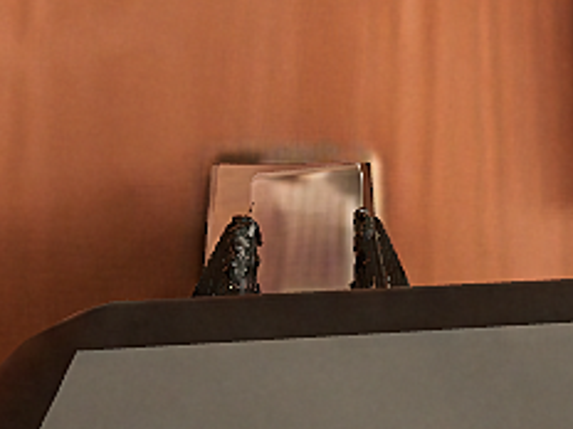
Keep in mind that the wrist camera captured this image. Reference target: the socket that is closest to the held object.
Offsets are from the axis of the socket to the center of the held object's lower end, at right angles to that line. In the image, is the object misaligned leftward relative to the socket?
No
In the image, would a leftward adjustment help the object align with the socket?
Yes
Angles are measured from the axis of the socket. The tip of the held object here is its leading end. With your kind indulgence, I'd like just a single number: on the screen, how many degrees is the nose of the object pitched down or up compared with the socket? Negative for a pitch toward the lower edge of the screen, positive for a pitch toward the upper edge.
+10°
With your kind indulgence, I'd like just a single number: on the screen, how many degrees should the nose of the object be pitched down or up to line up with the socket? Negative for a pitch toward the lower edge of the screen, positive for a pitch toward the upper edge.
-10°
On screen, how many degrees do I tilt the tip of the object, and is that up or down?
10°, down
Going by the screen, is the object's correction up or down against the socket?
The correction is up on the screen.
